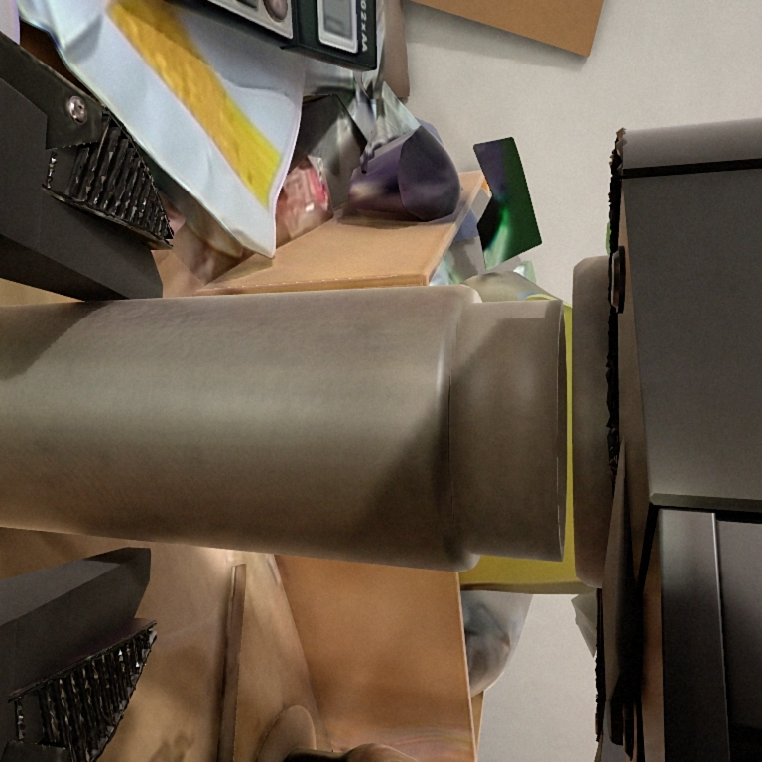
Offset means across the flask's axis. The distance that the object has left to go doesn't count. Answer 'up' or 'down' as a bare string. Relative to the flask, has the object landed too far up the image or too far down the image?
up
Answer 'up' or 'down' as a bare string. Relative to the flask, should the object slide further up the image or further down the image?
down
